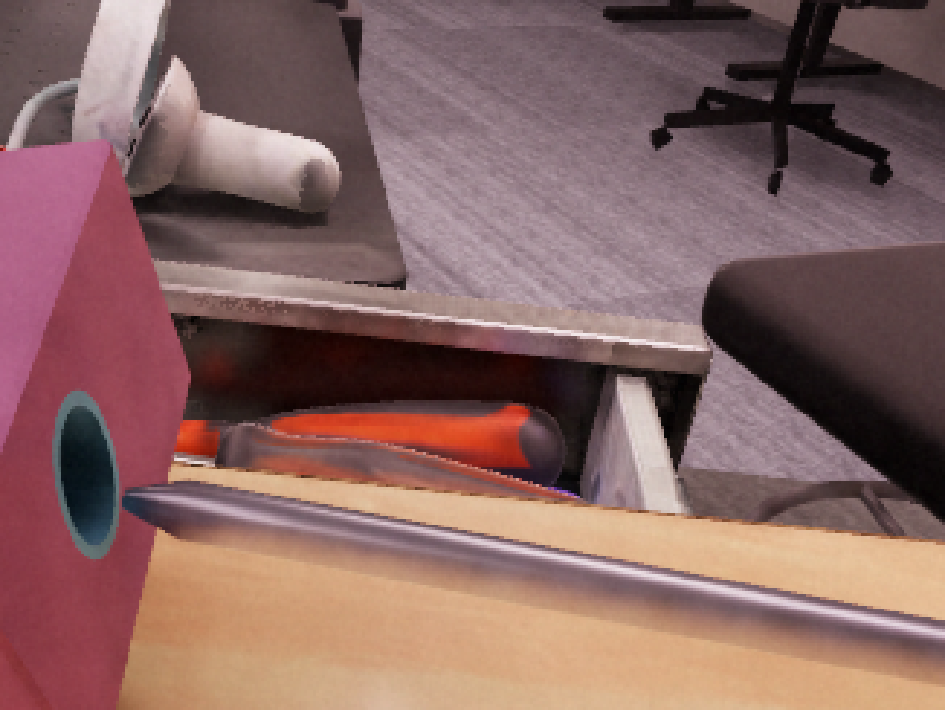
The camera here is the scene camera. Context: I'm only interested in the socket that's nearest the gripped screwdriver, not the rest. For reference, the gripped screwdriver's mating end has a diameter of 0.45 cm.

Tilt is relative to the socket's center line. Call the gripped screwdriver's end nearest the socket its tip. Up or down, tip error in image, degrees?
Up 14.7°

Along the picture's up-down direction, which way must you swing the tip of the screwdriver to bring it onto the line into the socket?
Downward

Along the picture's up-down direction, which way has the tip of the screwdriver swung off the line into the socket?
Upward

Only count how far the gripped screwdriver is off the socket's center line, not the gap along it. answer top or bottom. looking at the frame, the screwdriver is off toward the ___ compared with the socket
bottom

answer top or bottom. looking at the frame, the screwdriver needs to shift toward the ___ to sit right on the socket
top

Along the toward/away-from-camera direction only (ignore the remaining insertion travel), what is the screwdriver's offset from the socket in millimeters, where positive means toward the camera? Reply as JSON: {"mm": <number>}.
{"mm": -2.5}
